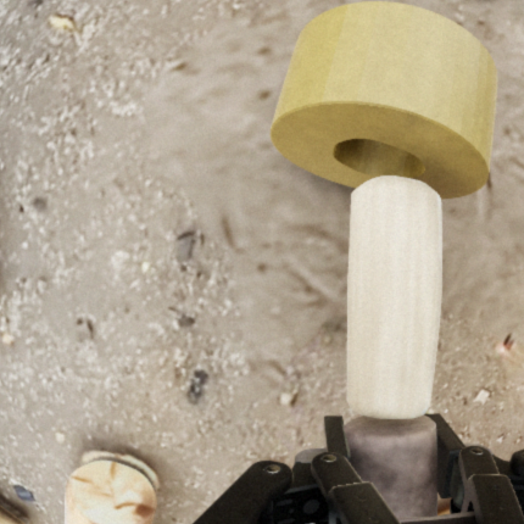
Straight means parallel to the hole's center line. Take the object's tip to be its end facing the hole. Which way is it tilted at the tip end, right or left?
left

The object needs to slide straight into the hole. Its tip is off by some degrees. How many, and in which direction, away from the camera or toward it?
3 degrees, away from the camera.

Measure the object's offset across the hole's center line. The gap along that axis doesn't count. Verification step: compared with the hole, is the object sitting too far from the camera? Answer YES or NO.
NO

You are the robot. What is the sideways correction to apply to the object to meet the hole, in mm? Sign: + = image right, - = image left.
-8 mm
